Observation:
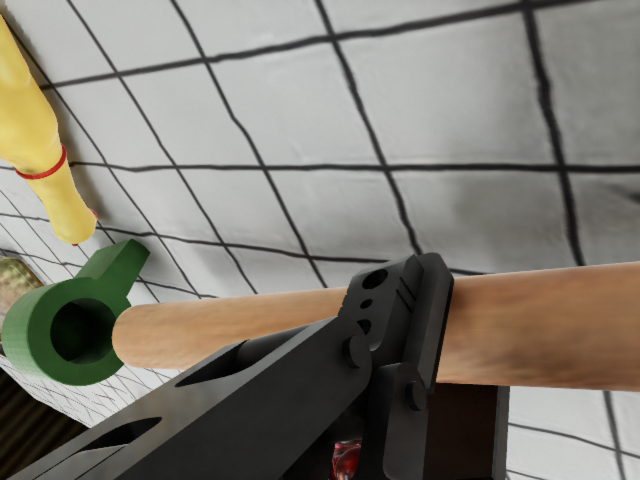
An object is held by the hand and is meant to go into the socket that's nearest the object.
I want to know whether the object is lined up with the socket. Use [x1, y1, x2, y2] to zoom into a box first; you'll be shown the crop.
[60, 200, 340, 480]
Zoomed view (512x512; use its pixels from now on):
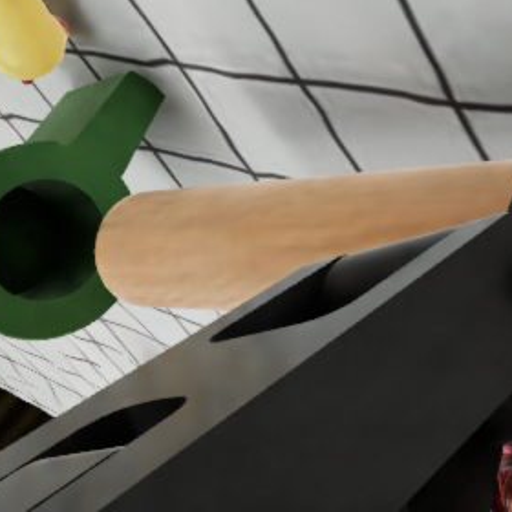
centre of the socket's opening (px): [45, 239]
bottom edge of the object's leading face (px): [145, 306]
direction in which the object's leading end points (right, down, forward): [-0.71, 0.12, 0.70]
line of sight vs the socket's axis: 17 deg
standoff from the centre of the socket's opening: 31.1 mm
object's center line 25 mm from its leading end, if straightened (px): [192, 247]
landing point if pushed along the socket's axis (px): [98, 249]
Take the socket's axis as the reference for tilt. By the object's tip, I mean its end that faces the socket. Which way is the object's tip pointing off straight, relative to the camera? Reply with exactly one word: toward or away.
toward
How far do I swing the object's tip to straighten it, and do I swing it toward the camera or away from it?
7°, away from the camera
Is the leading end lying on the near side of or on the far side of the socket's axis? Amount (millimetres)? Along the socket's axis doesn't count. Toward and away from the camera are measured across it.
12.8 mm to the far side
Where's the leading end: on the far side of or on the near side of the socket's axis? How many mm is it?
12.8 mm to the far side
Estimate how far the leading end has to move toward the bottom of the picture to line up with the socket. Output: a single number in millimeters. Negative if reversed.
-2.8
